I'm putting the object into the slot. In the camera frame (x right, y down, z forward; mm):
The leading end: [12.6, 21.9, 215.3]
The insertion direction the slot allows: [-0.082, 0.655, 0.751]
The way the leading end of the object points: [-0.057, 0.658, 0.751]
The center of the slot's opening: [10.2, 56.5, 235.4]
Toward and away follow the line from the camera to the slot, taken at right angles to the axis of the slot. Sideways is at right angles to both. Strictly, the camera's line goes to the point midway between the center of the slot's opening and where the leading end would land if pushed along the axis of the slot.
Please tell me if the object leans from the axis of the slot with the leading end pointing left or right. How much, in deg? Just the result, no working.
Right, 1°
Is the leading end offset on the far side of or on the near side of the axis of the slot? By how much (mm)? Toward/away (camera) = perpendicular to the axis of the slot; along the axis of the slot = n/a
Far side, 12.4 mm
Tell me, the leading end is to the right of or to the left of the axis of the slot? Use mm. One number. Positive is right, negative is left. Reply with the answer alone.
-3.6
